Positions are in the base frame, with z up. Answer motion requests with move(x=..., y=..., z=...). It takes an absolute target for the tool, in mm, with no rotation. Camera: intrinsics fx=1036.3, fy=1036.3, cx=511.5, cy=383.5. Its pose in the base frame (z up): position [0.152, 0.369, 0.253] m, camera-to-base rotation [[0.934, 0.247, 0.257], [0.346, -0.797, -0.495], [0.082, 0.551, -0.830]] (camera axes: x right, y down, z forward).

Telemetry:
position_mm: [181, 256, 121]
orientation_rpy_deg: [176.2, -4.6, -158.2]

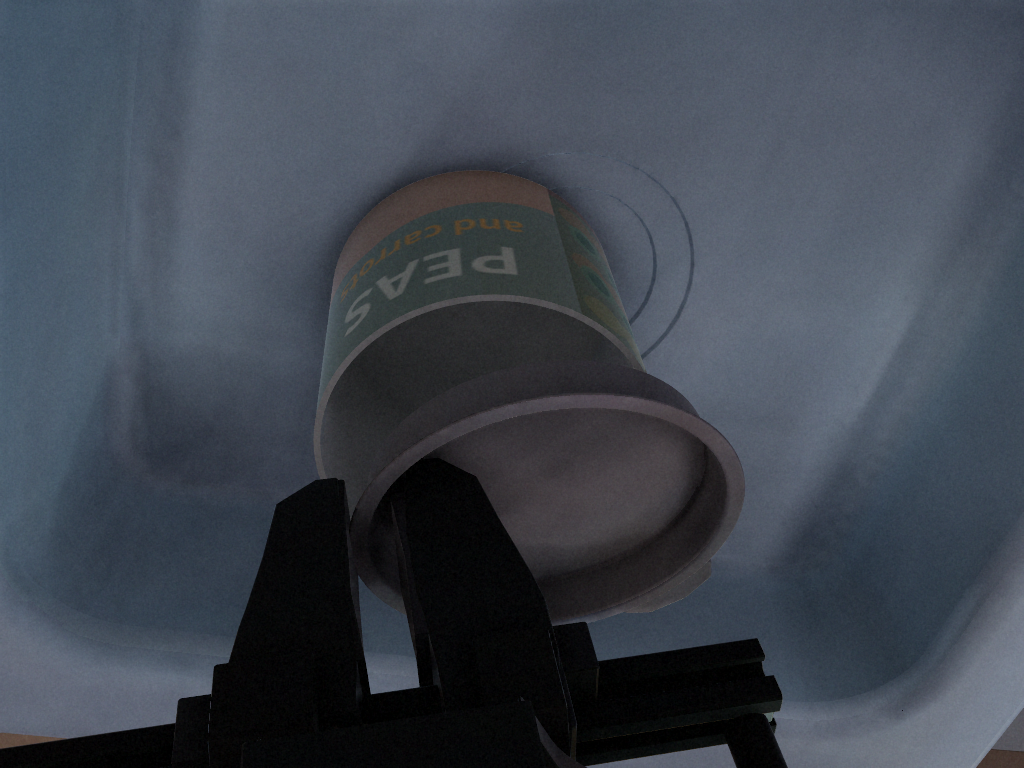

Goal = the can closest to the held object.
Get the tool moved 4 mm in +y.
move(x=181, y=260, z=121)

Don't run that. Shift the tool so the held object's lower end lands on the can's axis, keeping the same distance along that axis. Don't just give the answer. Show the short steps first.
Now at [181, 256, 121]
Move by [-7, -3, 0]
x: 181 - 7 = 174
y: 256 - 3 = 253
z: 121 + 0 = 121
Answer: move(x=174, y=253, z=121)
